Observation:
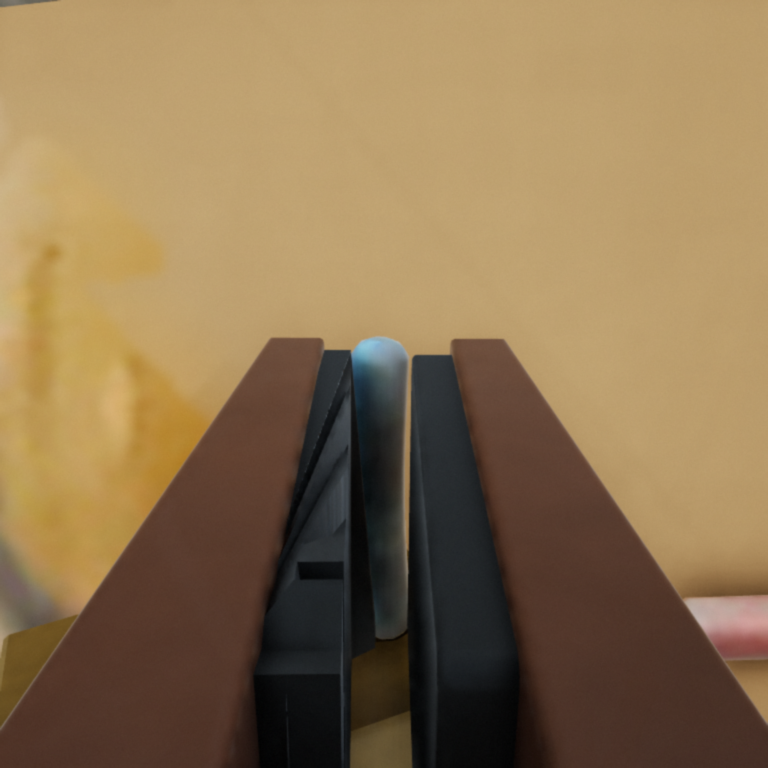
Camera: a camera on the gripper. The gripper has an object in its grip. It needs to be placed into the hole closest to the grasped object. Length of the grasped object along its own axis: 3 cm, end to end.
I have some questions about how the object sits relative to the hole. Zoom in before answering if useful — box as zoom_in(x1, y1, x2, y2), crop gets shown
zoom_in(130, 338, 560, 768)
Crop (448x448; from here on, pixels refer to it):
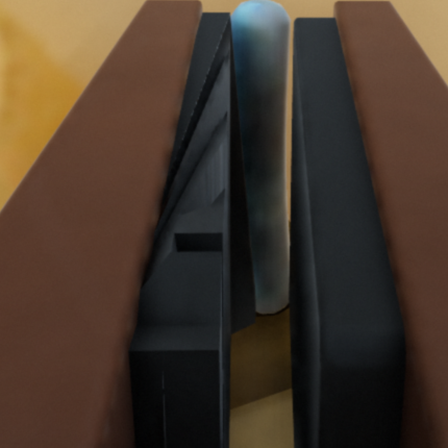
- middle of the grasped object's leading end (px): (267, 304)
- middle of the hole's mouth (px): (268, 295)
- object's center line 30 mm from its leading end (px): (259, 5)
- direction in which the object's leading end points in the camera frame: [0.02, 0.90, 0.44]
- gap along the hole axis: 2 mm
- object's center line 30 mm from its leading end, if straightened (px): (218, 5)
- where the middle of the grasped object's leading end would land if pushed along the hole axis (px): (269, 316)
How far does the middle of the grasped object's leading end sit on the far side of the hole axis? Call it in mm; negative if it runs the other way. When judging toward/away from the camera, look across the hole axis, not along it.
-3
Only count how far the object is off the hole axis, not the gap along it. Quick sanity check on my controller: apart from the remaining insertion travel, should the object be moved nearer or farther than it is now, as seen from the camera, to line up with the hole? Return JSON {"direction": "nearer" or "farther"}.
{"direction": "farther"}
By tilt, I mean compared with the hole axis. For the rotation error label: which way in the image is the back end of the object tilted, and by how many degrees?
Right, 6°
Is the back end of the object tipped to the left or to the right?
right
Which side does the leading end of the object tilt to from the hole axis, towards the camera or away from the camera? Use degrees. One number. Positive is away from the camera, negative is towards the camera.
+2
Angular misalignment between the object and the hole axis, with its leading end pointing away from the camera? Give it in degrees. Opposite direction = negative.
+2
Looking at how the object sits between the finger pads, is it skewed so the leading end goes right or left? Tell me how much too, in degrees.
right, 1 deg
